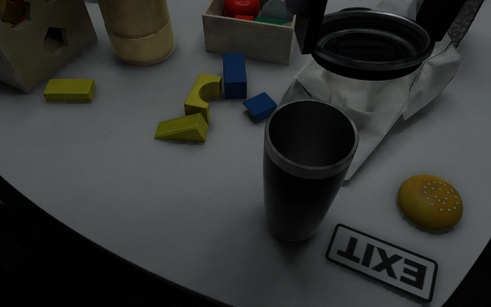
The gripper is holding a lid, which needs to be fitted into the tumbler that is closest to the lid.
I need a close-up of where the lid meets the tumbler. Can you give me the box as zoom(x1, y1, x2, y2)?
zoom(210, 0, 450, 240)
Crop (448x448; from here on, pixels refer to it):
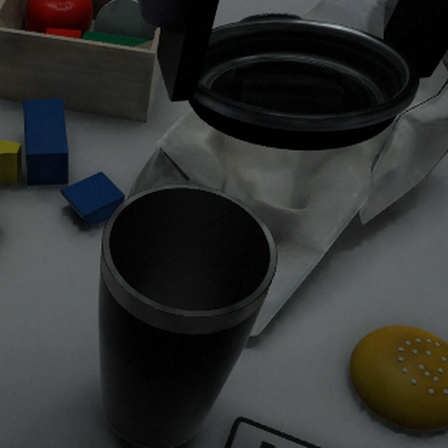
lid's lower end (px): (288, 98)
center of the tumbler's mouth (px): (189, 245)
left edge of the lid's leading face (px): (187, 87)
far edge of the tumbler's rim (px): (205, 190)
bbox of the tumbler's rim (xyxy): [109, 188, 270, 310]
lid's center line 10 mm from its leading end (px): (294, 68)
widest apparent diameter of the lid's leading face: 210 px
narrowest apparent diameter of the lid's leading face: 95 px
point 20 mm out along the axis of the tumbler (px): (196, 211)
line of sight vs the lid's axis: 64°
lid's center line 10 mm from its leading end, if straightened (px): (296, 71)
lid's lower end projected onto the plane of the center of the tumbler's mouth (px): (239, 250)
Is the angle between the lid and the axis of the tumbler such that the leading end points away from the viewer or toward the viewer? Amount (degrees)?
toward, 10°
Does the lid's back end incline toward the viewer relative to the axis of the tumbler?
no
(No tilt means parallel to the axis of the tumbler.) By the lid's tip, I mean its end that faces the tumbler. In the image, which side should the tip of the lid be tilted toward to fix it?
Left
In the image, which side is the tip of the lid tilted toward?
Right
